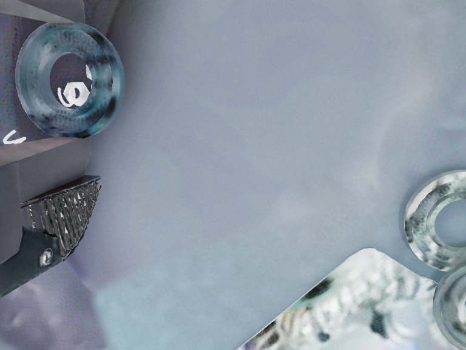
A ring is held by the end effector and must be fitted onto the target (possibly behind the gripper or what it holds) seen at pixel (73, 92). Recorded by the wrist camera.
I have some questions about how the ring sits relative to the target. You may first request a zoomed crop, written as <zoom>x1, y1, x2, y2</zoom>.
<zoom>0, 10, 160, 170</zoom>
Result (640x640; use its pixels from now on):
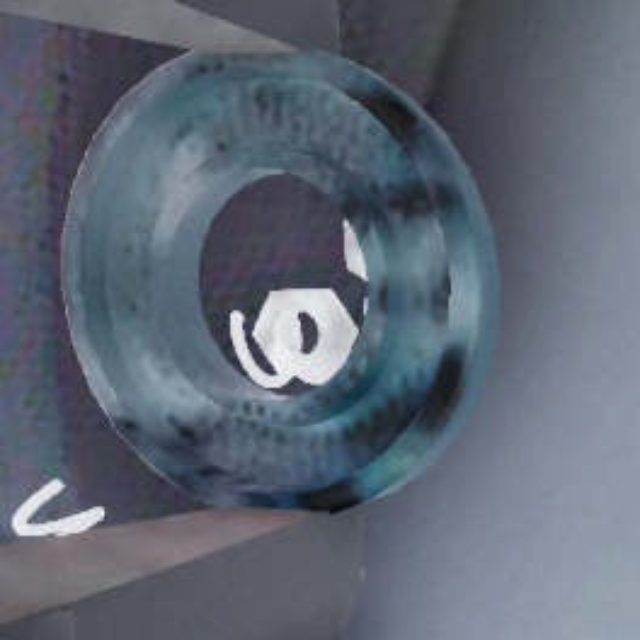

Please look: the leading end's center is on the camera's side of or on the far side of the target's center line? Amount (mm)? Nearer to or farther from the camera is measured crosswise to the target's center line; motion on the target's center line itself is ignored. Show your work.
Leading end at x=294, y=286, target at x=295, y=330
Gap along the axis ≈ 4.7 mm
Pushed straight on, it lands at x=313, y=287
Its miss has a component of 20.3 px towards the camera
Scale that way ≈ 9.06 px/mm
Offset = 20.3 / 9.06 = 2.2 mm
Final answer: camera's side, 2.2 mm

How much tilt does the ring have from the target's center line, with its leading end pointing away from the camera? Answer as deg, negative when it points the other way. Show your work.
If it were straight, the ring would be seen about 24° from end-on
It's seen about 33° from end-on
Its tail end leans 33 - 24 = 9° away from the camera, so its leading end points towards the camera
Final answer: -9

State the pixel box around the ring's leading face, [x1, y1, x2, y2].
[99, 51, 500, 510]

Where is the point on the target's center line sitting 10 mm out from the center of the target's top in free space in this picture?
x=253, y=331

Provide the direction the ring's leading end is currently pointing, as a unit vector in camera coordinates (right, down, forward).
[0.24, -0.17, 0.96]

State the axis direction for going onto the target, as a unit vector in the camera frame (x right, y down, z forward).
[0.08, -0.19, 0.98]
